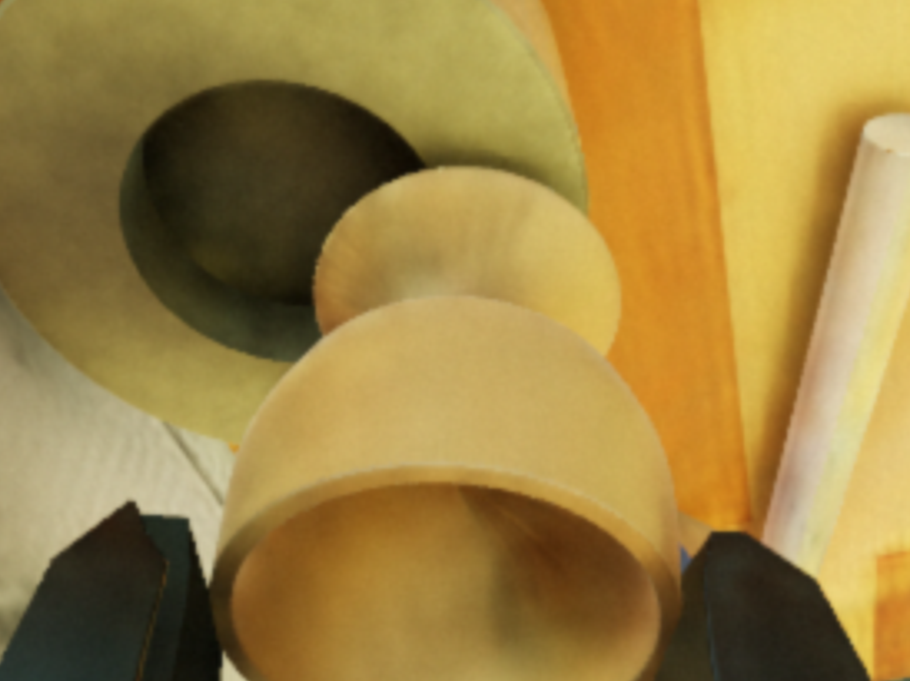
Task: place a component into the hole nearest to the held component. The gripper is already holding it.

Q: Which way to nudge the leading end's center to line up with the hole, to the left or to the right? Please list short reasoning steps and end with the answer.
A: Leading end at (468, 300), hole at (288, 237)
Gap along the axis ≈ 2.9 mm
Pushed straight in, it lands at (467, 288)
Its miss has a component of 182.7 px to the right
Scale that way ≈ 7.18 px/mm
Offset = 182.7 / 7.18 = 25.4 mm
Answer: Left

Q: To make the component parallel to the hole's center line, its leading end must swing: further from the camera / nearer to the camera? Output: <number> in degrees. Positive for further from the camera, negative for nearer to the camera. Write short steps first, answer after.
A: Leading end at (468, 300)
50 mm back along its center line: (450, 573)
If it were straight, that would be at (483, 577)
The difference has a component of 2.0 px nearer to the camera
At about 6.08 px/mm, that's 2.0 / 6.08 = 0.3 mm
Its tail end leans asin(0.3 / 50) = 0° that way
Answer: 0

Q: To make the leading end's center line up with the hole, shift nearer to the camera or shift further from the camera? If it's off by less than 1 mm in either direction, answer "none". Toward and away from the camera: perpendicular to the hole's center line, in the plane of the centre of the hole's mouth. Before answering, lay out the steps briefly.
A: Leading end at (468, 300), hole at (288, 237)
Gap along the axis ≈ 2.9 mm
Pushed straight in, it lands at (467, 288)
Its miss has a component of 34.6 px further from the camera
Scale that way ≈ 6.03 px/mm
Offset = 34.6 / 6.03 = 5.7 mm
Answer: Nearer

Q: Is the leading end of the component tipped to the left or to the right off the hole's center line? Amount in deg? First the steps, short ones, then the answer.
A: Leading end at (468, 300)
50 mm back along its center line: (450, 573)
If it were straight, that would be at (483, 577)
The difference has a component of 32.6 px to the left
At about 9.48 px/mm, that's 32.6 / 9.48 = 3.4 mm
Its tail end leans asin(3.4 / 50) = 4° that way, so its leading end points to the right
Answer: 4 degrees right
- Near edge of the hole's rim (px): (285, 81)
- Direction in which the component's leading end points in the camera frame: [0.00, -0.68, 0.73]
